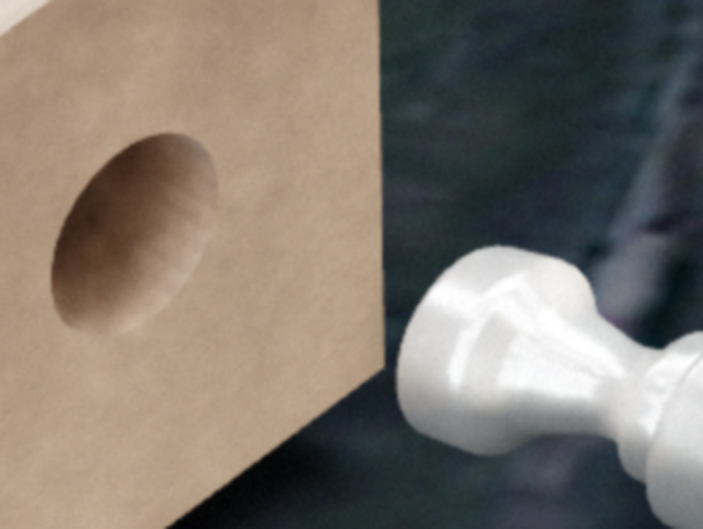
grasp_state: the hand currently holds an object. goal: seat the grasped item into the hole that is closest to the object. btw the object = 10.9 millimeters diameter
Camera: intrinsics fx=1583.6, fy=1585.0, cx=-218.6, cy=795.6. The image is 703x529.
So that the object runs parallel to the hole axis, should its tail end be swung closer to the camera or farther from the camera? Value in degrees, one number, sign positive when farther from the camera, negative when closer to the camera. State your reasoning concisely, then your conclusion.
If it were straight, the object would be seen about 60° from end-on
It's seen about 53° from end-on
Its tail end leans 60 - 53 = 7° closer to the camera, so its leading end points farther from the camera
Final answer: 7
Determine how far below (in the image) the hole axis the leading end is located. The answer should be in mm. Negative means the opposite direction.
-4.5
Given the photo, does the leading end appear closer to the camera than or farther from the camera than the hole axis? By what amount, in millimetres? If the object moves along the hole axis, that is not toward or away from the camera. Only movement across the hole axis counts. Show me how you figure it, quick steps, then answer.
Leading end at [463, 342], hole at [135, 239]
Gap along the axis ≈ 21.4 mm
Pushed straight in, it lands at [215, 200]
Its miss has a component of 47.9 px farther from the camera
Scale that way ≈ 9.81 px/mm
Offset = 47.9 / 9.81 = 4.9 mm
Final answer: farther, 4.9 mm
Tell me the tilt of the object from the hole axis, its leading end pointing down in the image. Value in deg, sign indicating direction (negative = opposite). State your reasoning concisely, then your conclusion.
Leading end at [463, 342]
10 mm back along its center line: [613, 389]
If it were straight, that would be at [605, 424]
The difference has a component of 33.6 px up in the image
At about 20.82 px/mm, that's 33.6 / 20.82 = 1.6 mm
Its tail end leans asin(1.6 / 10) = 9° that way, so its leading end points down in the image
Final answer: 9
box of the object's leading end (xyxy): [392, 244, 533, 435]
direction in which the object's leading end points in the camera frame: [-0.47, -0.46, 0.75]
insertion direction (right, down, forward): [-0.51, -0.61, 0.61]
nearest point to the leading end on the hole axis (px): [376, 390]
